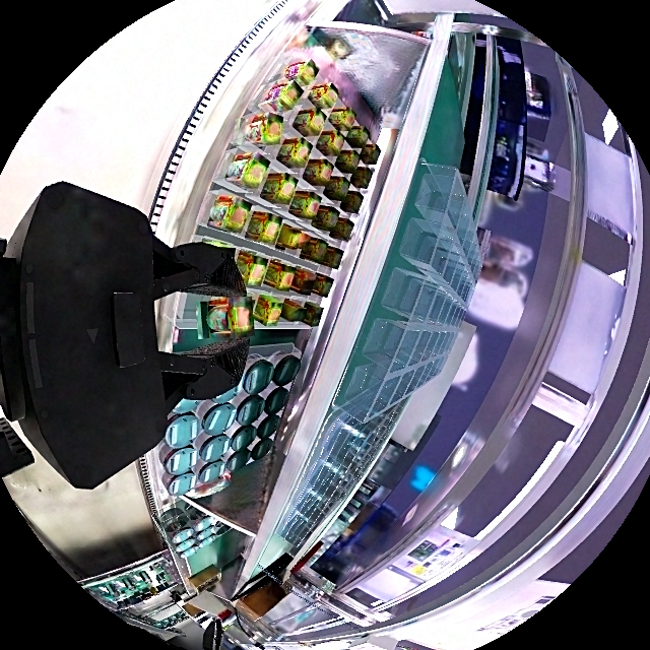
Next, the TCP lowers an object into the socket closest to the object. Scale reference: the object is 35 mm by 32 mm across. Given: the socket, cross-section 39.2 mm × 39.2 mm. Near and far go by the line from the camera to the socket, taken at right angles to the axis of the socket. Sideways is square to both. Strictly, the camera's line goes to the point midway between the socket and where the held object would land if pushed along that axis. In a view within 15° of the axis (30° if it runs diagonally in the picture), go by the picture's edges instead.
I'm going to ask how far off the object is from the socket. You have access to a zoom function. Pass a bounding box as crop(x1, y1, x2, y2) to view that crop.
crop(120, 250, 250, 380)
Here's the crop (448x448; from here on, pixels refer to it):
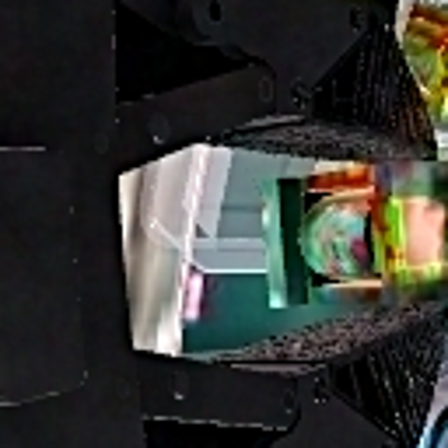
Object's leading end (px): (311, 238)
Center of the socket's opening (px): (283, 190)
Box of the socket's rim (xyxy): [212, 117, 353, 253]
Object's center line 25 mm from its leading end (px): (362, 235)
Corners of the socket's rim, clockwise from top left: (240, 117), (353, 132), (322, 253), (212, 251)
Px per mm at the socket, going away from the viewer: 2.7
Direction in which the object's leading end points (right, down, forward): [-0.84, 0.02, 0.53]
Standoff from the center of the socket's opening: 31.1 mm
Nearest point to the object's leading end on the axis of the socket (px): (332, 227)
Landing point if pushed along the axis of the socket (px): (263, 200)
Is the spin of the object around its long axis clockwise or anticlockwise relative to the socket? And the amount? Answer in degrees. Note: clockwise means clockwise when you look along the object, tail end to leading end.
6.2° anticlockwise
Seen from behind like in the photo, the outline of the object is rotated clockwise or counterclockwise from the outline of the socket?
counterclockwise
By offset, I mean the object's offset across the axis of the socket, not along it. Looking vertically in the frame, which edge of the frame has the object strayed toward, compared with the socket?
The bottom edge
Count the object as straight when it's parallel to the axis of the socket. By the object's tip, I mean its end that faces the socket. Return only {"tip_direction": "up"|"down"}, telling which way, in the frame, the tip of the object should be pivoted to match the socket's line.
{"tip_direction": "up"}
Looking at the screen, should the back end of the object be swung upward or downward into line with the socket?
downward
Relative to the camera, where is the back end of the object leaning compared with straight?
Toward the camera
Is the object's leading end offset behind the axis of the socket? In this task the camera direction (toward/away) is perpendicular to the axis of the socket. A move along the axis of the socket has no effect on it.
No
